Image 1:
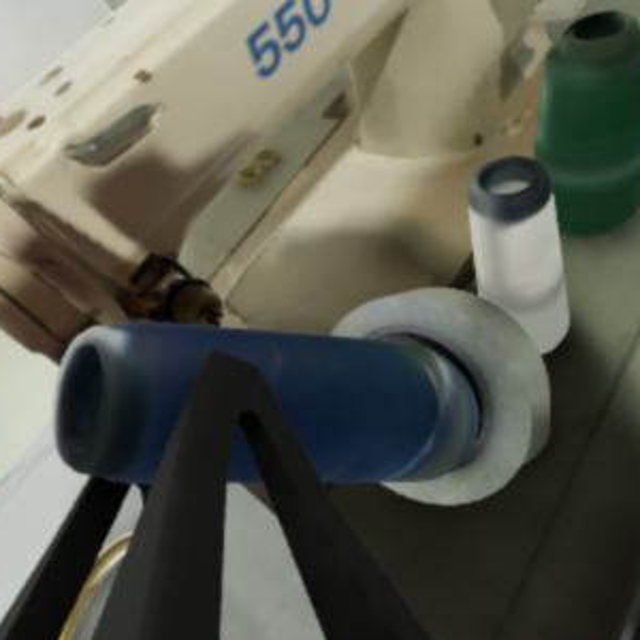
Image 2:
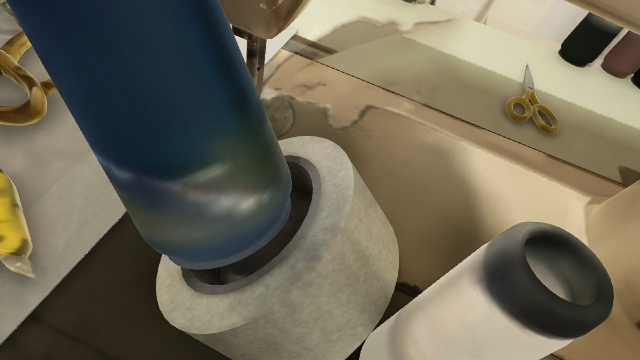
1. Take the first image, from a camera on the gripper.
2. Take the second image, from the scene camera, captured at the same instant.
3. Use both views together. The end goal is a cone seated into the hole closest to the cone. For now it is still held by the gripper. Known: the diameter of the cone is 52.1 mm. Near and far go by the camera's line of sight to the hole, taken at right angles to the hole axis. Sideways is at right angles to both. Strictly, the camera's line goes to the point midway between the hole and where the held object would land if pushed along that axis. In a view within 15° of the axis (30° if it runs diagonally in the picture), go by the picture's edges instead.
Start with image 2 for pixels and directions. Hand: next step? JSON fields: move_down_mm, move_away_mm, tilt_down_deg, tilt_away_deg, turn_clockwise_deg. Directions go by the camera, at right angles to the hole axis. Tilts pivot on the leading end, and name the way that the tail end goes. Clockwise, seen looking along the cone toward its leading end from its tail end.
{"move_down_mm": -5.5, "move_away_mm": 3.8, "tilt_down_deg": 17, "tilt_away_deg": 4, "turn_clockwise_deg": 0}
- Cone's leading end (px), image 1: (419, 409)
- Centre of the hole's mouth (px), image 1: (409, 398)
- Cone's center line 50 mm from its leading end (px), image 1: (345, 406)
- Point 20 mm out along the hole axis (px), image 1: (390, 411)
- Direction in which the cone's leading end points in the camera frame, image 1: [0.77, 0.21, 0.60]
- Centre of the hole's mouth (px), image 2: (247, 216)
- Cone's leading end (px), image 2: (228, 219)
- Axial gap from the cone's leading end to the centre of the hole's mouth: 7 mm
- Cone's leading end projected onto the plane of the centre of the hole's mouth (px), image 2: (241, 230)
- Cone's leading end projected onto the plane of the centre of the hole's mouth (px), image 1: (425, 404)
